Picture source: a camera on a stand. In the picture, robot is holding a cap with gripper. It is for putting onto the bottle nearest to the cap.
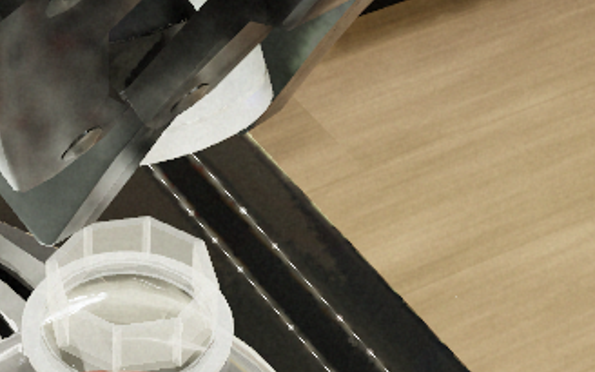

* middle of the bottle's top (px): (132, 272)
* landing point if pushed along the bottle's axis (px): (159, 274)
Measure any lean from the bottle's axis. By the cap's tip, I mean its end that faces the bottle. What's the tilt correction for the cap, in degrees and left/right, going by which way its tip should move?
18° left
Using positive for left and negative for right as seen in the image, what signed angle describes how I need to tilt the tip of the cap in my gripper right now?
18°
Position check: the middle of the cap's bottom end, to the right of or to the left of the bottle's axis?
right
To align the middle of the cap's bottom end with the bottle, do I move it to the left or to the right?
left
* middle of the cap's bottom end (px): (165, 121)
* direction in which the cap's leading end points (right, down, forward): [0.24, 0.88, 0.41]
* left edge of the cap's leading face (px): (56, 150)
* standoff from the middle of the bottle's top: 26.5 mm
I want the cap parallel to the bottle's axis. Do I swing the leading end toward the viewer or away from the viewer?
away
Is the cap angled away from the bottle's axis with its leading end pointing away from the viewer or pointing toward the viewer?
toward
